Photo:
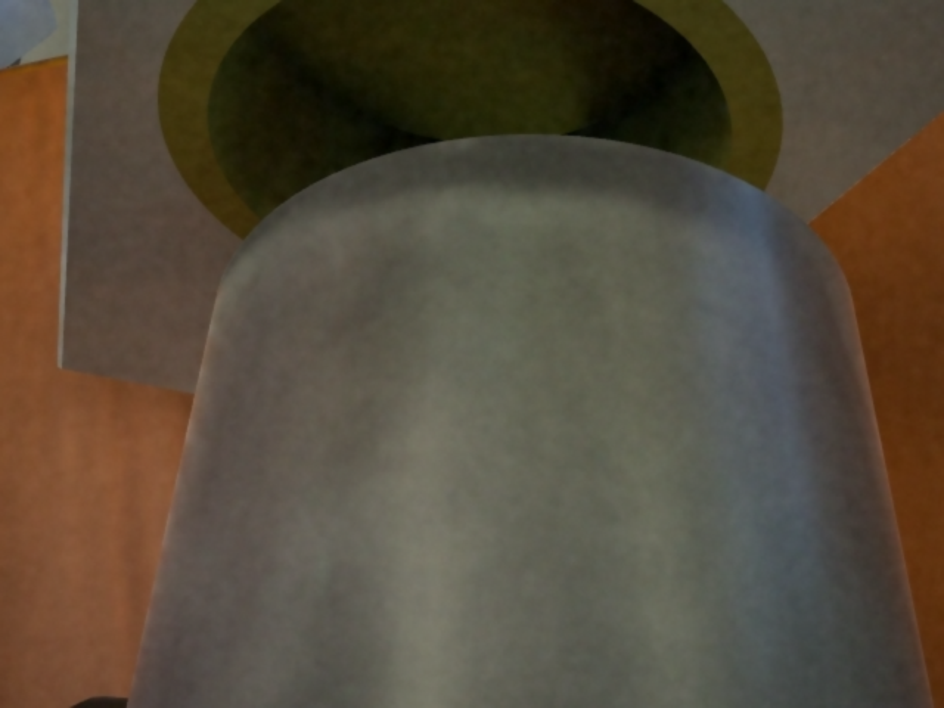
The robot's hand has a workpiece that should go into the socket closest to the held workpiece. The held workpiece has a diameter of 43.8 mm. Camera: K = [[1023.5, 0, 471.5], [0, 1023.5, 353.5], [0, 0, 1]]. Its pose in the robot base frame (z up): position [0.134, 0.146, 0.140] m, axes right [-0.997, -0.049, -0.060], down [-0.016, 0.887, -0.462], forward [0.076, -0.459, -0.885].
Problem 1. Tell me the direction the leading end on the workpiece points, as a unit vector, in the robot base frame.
[0.01, -0.99, -0.12]
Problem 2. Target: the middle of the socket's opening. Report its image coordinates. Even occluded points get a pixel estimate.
(468, 163)
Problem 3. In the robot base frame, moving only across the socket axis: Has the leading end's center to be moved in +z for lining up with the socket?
No
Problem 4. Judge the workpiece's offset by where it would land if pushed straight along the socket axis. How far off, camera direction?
7 mm too close to the camera.
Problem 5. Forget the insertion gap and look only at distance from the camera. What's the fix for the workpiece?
Move it away from the camera.
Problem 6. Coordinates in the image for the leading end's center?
(528, 361)
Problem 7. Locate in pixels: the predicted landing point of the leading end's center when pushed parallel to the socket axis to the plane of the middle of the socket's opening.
(534, 114)
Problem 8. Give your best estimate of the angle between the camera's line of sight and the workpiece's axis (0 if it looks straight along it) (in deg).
56.2 degrees
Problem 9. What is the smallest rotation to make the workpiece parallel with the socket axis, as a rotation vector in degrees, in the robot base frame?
[-7, 0, -1]
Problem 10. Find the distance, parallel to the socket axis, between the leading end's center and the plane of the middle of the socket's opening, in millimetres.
22 mm
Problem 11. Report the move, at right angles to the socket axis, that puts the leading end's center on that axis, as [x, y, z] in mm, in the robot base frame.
[5.8, 0.0, -6.3]
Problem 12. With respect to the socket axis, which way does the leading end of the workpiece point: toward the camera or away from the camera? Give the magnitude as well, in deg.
Away, 6.8 degrees
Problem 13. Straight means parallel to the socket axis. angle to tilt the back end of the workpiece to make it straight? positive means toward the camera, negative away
-6.8°
